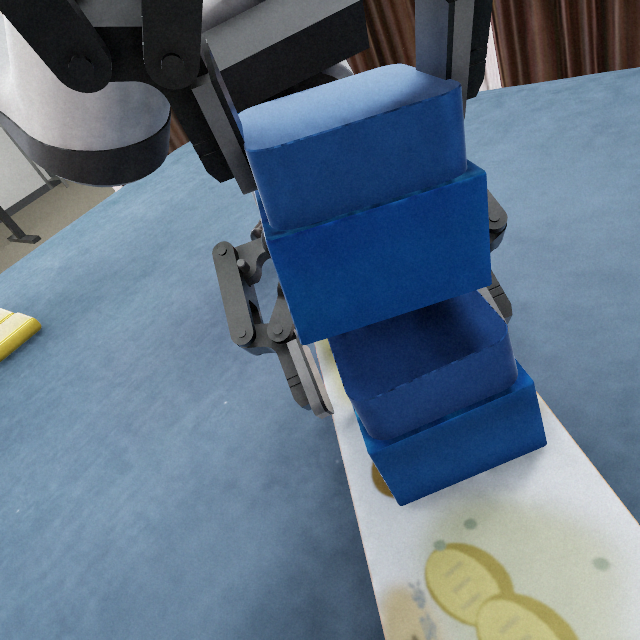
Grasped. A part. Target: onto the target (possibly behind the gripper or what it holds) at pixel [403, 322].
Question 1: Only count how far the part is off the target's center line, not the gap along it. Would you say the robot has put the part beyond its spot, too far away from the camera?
Yes
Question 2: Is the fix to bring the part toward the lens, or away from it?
Toward the lens, 9.5 mm.
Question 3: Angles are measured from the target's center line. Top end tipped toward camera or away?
away
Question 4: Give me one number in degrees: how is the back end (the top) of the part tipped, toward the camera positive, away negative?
-2°
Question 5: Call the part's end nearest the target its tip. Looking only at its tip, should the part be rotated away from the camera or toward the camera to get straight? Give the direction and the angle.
Away from the camera, 2°
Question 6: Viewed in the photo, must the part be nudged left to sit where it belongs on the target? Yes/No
No
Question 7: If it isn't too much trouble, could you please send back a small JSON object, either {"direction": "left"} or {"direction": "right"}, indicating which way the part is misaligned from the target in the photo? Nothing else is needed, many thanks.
{"direction": "left"}
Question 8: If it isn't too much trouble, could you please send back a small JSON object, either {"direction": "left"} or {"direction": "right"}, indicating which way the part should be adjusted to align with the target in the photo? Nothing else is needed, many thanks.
{"direction": "right"}
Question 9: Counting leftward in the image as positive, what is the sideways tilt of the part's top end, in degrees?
-9°
